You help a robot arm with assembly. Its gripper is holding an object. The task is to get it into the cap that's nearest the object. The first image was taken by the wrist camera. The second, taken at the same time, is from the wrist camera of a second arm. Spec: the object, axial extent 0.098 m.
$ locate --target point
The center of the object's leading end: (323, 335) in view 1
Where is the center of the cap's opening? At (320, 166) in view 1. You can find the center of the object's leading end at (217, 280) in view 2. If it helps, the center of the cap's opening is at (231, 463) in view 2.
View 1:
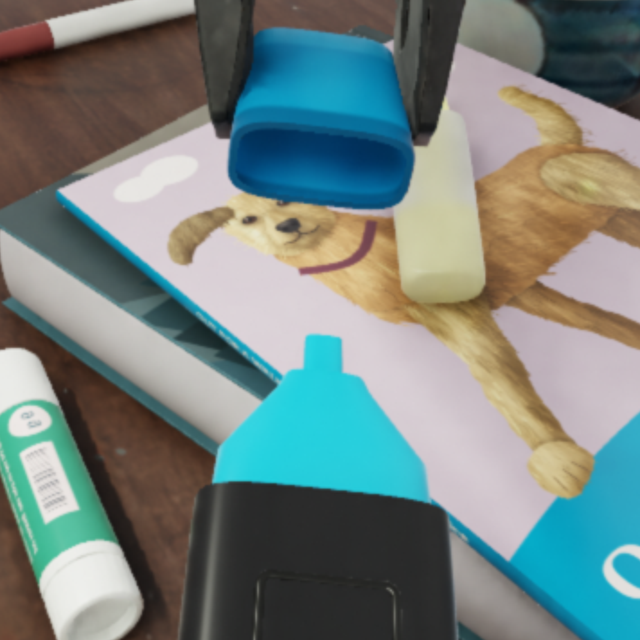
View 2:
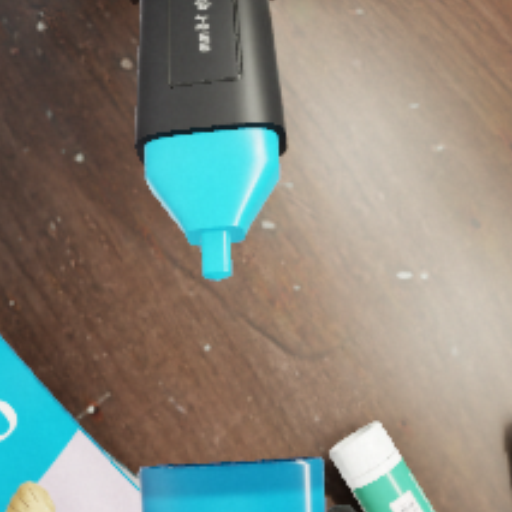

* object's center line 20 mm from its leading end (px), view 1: (320, 477)
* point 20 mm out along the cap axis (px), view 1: (321, 252)
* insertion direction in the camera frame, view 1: [0.01, -0.60, 0.80]
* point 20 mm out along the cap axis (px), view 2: (224, 331)
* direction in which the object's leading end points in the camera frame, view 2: [0.03, 0.90, -0.43]
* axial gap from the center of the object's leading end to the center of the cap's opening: 29.4 mm
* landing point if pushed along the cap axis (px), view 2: (227, 462)
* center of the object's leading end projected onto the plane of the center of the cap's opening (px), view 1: (322, 199)
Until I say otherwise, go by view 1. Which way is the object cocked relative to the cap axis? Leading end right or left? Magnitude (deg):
1 degree right
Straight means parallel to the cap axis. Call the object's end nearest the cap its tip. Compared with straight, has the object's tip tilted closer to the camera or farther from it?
Closer to the camera.
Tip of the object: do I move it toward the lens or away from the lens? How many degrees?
Away from the lens, 8°
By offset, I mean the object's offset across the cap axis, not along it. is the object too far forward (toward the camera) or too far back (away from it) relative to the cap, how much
too far back, 5.8 mm
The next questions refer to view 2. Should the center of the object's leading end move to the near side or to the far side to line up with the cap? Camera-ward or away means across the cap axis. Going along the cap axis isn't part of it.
near side
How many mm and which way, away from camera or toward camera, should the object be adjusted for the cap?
5.7 mm toward the camera.
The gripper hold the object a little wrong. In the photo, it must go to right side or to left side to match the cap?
Right side
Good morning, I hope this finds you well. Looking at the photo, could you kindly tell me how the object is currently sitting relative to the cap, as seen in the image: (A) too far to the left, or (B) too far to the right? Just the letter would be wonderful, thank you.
A
